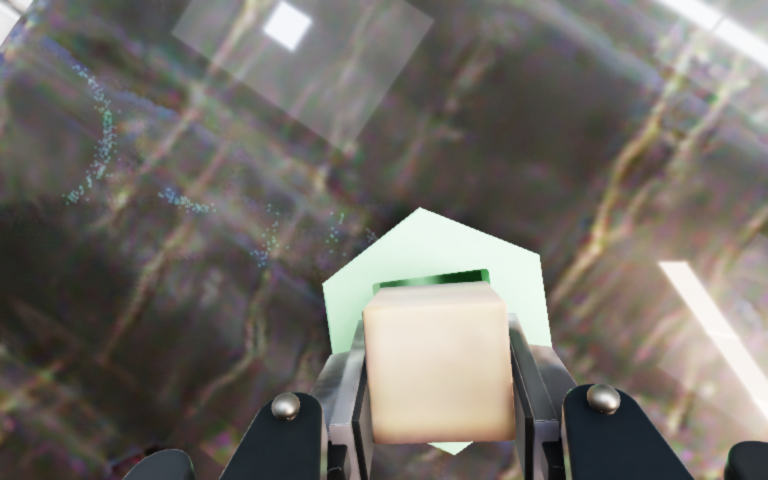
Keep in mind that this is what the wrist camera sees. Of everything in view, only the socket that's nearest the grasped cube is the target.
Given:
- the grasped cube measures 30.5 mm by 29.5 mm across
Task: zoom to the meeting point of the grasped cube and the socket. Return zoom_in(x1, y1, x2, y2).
zoom_in(280, 180, 500, 400)
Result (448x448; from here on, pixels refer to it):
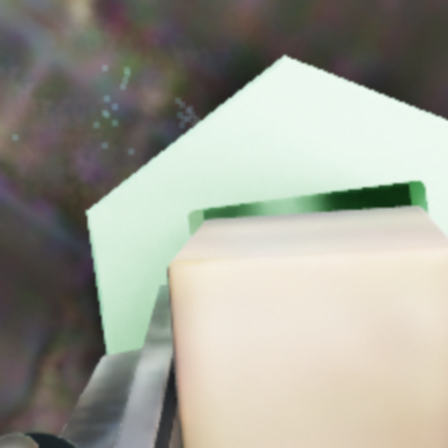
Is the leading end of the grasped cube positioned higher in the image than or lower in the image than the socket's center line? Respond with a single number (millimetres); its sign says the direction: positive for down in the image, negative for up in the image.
0.4
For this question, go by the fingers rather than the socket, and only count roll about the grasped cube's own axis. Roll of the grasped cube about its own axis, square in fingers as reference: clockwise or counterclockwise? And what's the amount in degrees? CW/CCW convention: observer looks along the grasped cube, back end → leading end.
0°
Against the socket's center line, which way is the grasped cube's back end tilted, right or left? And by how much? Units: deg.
1° left
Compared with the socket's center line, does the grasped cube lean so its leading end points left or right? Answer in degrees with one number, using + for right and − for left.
1
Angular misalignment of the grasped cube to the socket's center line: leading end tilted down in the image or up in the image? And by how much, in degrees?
0°
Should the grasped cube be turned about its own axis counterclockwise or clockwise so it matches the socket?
counterclockwise
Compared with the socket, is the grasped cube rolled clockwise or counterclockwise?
clockwise
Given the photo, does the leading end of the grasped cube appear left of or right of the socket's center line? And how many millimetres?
0.2 mm left
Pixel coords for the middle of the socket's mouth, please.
(320, 309)
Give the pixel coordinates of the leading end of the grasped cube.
(319, 316)
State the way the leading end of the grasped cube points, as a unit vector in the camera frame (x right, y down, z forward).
[0.11, -0.03, 0.99]
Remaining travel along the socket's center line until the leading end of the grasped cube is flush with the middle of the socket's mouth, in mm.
Can't tell exactly from nearly end-on: roughly 0 to 14 mm. A side view would settle it.
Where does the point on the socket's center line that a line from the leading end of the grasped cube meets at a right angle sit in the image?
(320, 314)
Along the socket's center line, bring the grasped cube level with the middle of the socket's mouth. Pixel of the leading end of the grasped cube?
(318, 312)
